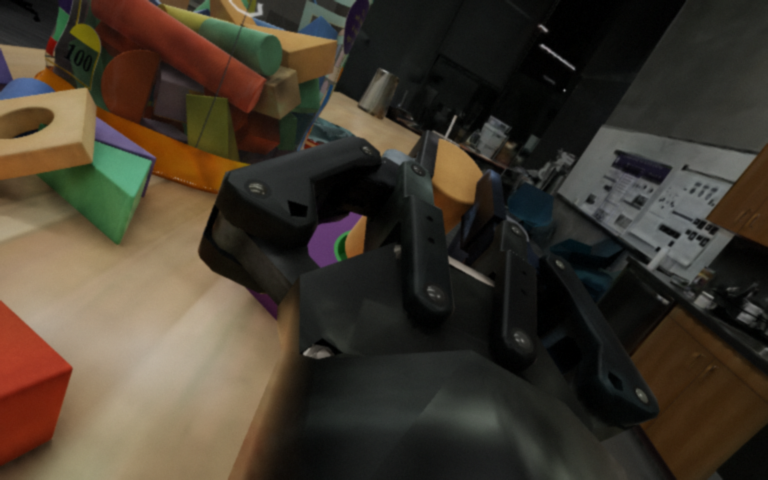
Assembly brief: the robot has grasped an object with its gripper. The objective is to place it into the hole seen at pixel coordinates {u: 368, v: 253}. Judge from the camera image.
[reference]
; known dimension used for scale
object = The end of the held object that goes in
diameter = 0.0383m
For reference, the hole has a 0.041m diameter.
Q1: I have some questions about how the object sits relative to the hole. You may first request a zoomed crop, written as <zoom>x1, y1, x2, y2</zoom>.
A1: <zoom>260, 40, 650, 430</zoom>
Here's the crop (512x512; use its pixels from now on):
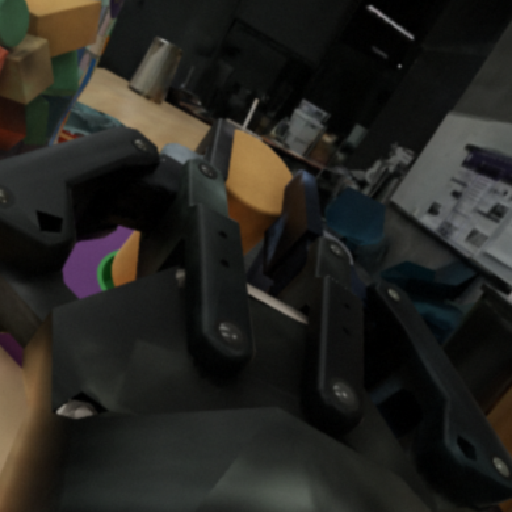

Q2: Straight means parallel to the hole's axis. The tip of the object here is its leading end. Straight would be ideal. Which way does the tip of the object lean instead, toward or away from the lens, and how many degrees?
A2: Away from the lens, 6.2°

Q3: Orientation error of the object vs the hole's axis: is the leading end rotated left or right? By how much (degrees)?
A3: Left, 15.1 deg

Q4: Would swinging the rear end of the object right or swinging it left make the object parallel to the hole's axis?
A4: Left

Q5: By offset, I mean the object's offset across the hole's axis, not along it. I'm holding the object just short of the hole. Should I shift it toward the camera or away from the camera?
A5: I should shift it away from the camera.

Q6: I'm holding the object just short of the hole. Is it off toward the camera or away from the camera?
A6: It's off toward the camera.
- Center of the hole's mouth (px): [142, 280]
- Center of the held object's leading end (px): [150, 281]
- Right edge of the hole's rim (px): [181, 293]
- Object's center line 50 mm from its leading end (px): [212, 213]
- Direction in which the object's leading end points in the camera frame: [-0.48, 0.53, 0.70]
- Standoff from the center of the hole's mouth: 25 mm
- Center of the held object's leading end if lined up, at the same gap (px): [154, 243]
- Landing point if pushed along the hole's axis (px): [137, 318]
